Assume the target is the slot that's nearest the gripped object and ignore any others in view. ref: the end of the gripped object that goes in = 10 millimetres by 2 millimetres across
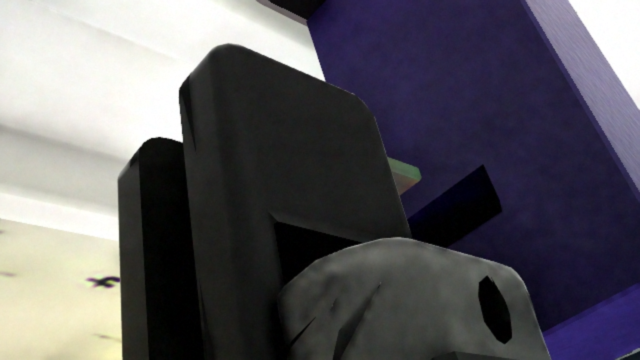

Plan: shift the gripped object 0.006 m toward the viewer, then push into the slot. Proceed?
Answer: Yes. It's already straight, so go ahead.
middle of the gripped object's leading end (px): [393, 193]
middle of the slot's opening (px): [449, 217]
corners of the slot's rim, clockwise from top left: [401, 223], [483, 163], [504, 209], [416, 267]
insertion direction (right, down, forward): [0.73, 0.22, 0.64]
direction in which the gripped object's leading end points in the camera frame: [0.74, 0.22, 0.63]
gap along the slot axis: 0.005 m
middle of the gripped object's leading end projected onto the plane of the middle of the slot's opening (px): [417, 201]
